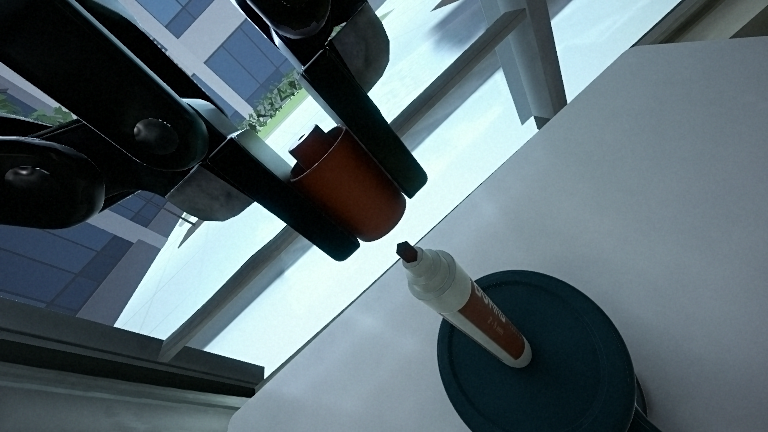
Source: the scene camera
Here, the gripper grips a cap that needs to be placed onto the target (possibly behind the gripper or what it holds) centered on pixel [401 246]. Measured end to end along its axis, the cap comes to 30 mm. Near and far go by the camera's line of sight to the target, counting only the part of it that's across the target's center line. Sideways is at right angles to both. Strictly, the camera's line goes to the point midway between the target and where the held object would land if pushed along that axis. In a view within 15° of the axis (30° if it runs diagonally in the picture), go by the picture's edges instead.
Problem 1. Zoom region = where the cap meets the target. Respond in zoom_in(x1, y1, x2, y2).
zoom_in(290, 110, 440, 260)
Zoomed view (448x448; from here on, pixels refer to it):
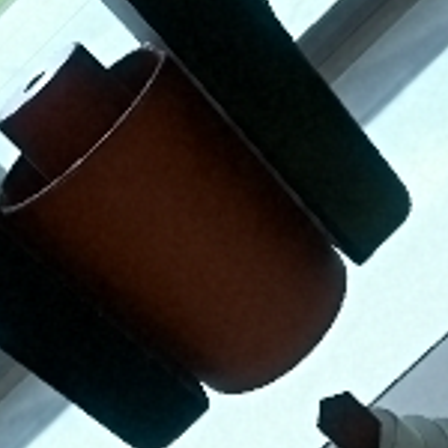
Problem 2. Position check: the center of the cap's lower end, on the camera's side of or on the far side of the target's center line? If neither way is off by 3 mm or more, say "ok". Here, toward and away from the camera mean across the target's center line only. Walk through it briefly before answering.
Leading end at (271, 318), target at (332, 409)
Gap along the axis ≈ 7.1 mm
Pushed straight on, it lands at (312, 357)
Its miss has a component of 49.2 px away from the camera
Scale that way ≈ 6.63 px/mm
Offset = 49.2 / 6.63 = 7.4 mm
So: Far side
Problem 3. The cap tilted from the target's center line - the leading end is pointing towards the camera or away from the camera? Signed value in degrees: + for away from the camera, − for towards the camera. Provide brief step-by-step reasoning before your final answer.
If it were straight, the cap would be seen about 55° from end-on
It's seen about 58° from end-on
Its rear end leans 58 - 55 = 3° away from the camera, so its leading end points towards the camera
So: -3
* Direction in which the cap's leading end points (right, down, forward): [0.60, 0.60, 0.53]
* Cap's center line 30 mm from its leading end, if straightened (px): (34, 91)
